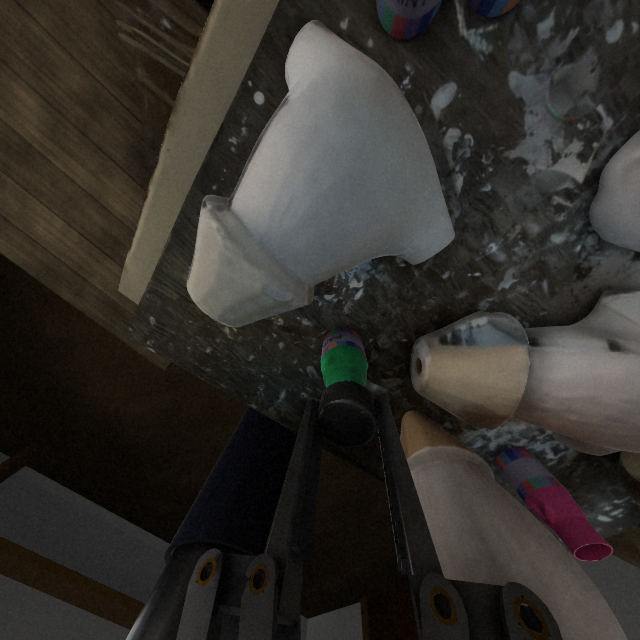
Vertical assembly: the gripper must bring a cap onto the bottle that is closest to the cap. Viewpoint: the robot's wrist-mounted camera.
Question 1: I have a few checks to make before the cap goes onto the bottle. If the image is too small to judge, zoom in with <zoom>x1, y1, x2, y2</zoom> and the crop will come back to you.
<zoom>300, 360, 400, 460</zoom>
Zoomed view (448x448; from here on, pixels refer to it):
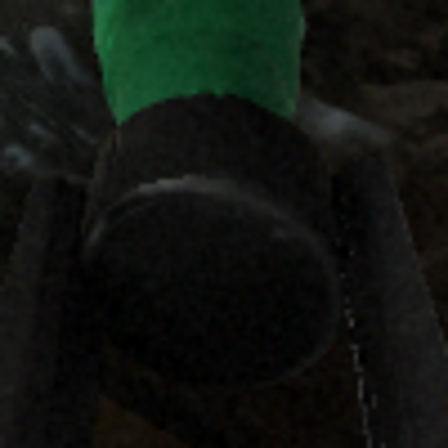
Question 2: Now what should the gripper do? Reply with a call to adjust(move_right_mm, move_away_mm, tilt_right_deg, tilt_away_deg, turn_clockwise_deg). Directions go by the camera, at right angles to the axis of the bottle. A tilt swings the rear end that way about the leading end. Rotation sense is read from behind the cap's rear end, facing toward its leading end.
adjust(-0.6, -2.2, 5, 1, 0)
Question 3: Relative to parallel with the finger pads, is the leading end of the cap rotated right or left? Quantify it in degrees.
1 deg right
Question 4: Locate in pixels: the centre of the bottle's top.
x=207, y=170
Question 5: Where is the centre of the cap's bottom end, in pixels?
x=212, y=195
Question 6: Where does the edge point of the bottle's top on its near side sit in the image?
x=201, y=90
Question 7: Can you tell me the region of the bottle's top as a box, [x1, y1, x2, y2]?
[113, 91, 303, 244]
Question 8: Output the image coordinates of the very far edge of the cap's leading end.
x=219, y=290
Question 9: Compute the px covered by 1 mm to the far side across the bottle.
5.5
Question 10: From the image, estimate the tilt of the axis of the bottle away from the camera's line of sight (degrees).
41
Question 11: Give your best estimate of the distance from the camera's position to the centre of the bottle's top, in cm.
14.1 cm
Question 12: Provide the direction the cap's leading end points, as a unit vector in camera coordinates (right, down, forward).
[0.17, -0.32, 0.93]
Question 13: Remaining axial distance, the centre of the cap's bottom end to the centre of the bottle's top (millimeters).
2.6 mm
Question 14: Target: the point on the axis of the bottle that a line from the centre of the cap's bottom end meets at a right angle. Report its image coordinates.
x=208, y=183
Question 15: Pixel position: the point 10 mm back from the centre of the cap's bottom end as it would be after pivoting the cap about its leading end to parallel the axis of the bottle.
x=217, y=249
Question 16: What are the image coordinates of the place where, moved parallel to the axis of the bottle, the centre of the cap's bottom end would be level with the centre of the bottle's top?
x=211, y=182
